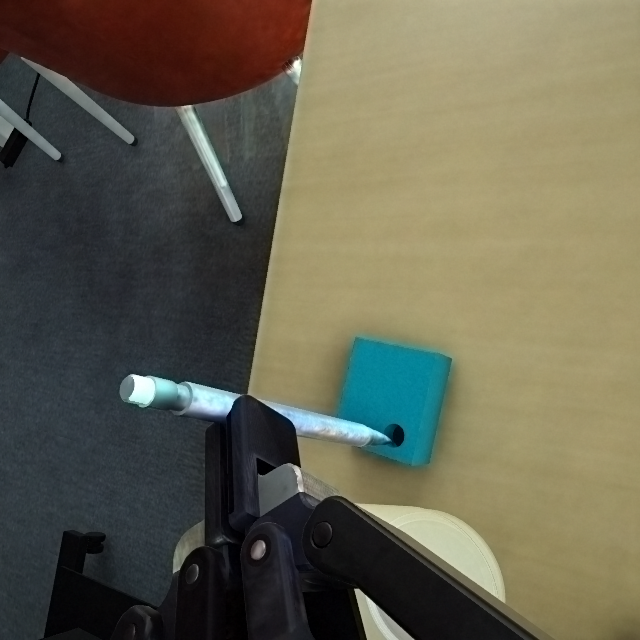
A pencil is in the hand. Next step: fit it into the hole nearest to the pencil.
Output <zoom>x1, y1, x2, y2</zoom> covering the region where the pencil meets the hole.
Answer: <zoom>340, 390, 440, 490</zoom>
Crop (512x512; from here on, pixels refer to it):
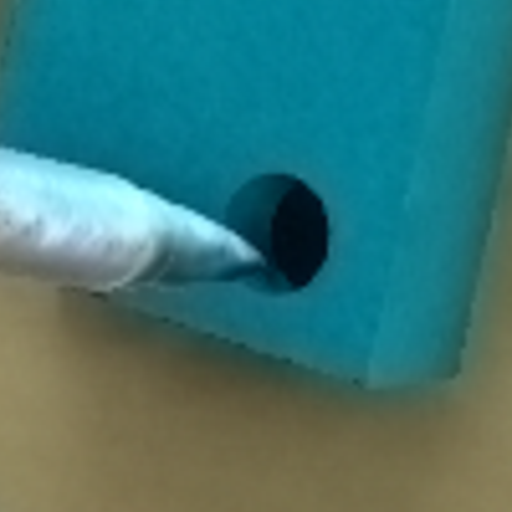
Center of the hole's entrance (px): (274, 233)
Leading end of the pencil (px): (264, 265)
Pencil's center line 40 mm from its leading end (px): (47, 215)
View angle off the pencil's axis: 24°
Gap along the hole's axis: 1.4 mm
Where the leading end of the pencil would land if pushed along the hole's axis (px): (271, 265)
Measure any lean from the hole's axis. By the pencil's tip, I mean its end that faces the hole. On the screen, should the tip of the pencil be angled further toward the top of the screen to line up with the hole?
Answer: Yes
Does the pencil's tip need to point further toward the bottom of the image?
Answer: No
